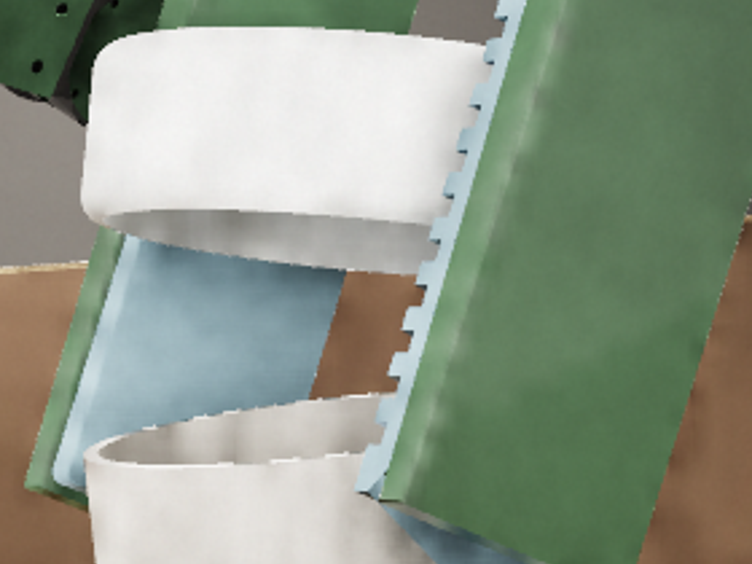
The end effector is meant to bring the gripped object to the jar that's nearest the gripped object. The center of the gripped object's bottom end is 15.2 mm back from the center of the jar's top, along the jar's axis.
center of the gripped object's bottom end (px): (360, 245)
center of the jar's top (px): (323, 426)
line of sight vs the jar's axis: 83 deg
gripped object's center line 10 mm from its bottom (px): (370, 135)
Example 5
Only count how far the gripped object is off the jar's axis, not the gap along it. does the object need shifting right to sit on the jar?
no
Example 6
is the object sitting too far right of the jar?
yes
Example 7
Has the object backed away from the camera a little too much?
Yes
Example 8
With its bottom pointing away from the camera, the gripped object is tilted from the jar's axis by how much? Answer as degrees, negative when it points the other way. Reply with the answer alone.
-10
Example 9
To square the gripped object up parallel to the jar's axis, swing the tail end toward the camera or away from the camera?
toward
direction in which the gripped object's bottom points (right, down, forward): [-0.10, 0.99, -0.11]
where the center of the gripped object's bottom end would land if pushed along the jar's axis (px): (379, 414)
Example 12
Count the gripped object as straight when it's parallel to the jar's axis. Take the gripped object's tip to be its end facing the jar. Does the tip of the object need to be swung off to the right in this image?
Yes.
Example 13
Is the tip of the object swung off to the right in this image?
No.
